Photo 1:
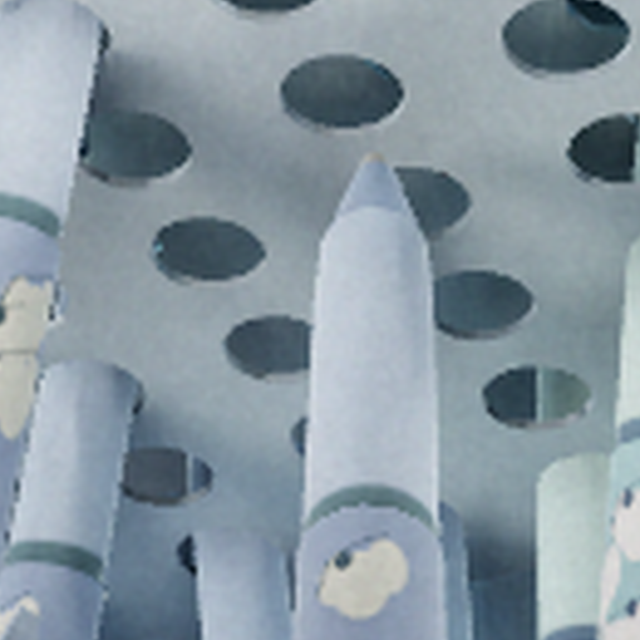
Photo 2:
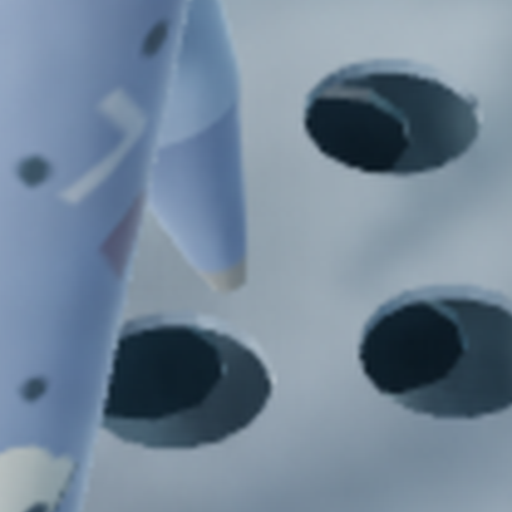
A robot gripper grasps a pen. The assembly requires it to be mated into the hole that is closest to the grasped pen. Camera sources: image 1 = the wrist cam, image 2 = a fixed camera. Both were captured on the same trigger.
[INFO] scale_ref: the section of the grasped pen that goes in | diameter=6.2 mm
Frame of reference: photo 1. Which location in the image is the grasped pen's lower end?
[375, 162]
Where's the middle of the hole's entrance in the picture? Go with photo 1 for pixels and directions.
[342, 95]
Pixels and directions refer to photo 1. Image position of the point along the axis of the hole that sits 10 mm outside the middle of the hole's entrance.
[339, 178]
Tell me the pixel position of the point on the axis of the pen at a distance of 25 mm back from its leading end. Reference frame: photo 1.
[372, 331]
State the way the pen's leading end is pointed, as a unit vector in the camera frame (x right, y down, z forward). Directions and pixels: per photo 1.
[0.05, -0.48, 0.88]
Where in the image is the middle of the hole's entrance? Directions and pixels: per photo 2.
[175, 380]
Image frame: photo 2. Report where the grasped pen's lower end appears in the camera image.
[229, 281]
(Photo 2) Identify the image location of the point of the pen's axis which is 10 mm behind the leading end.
[181, 148]
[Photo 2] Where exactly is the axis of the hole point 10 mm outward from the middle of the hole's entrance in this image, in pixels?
[169, 256]
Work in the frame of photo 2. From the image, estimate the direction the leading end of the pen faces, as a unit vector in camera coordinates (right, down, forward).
[0.22, 0.72, 0.66]
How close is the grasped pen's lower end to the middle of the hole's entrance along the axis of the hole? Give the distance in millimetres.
6 mm
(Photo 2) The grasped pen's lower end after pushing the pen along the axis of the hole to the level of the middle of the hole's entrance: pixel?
[231, 352]
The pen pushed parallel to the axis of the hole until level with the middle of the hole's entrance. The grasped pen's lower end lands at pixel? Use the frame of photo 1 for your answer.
[376, 114]
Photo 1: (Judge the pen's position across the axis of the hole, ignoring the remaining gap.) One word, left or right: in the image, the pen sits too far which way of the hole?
right
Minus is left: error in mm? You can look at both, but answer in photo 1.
3 mm
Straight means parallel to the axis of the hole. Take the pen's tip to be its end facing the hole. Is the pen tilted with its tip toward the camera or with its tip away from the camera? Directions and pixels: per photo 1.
It's tilted 16° with its tip away from the camera.
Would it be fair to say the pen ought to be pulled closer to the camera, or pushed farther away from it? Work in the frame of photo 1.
pulled
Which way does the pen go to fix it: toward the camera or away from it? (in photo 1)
Toward the camera, 3 mm.
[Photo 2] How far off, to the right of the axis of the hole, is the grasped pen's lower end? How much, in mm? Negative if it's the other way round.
3
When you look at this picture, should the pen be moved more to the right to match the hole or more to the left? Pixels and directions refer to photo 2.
left
